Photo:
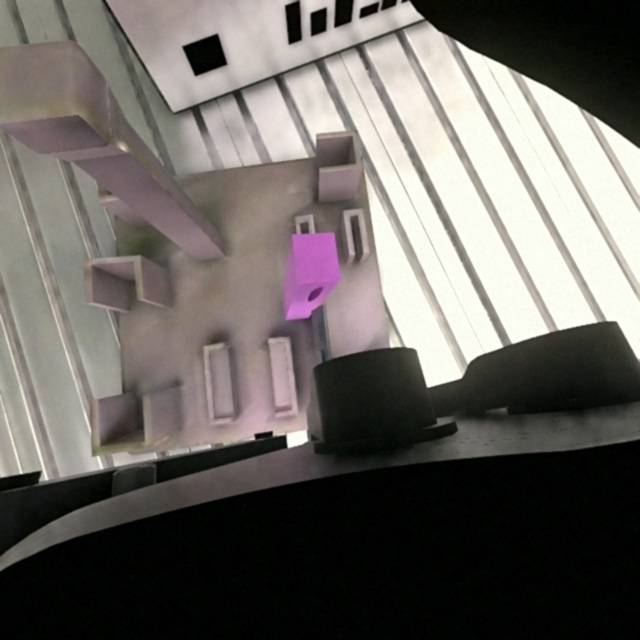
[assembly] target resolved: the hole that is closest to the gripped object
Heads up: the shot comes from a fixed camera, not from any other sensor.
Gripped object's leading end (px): [317, 307]
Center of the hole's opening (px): [314, 295]
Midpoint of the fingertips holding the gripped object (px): [341, 454]
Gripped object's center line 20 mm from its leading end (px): [322, 350]
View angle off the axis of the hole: 78°
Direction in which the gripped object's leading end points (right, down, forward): [-0.10, -0.99, 0.04]
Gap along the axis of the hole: 8 mm
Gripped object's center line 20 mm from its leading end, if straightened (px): [322, 350]
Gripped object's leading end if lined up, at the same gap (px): [316, 309]
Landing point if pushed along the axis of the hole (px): [315, 292]
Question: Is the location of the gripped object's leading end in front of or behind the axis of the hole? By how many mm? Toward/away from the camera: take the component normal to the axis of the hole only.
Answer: Can't tell exactly from this view: probably between 10 mm in front and 1 mm behind. I'd look again from closer, or from another side.
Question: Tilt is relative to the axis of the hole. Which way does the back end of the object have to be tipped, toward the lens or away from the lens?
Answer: Toward the lens
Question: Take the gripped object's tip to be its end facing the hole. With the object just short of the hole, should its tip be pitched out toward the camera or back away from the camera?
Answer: Back away from the camera
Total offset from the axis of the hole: 6 mm
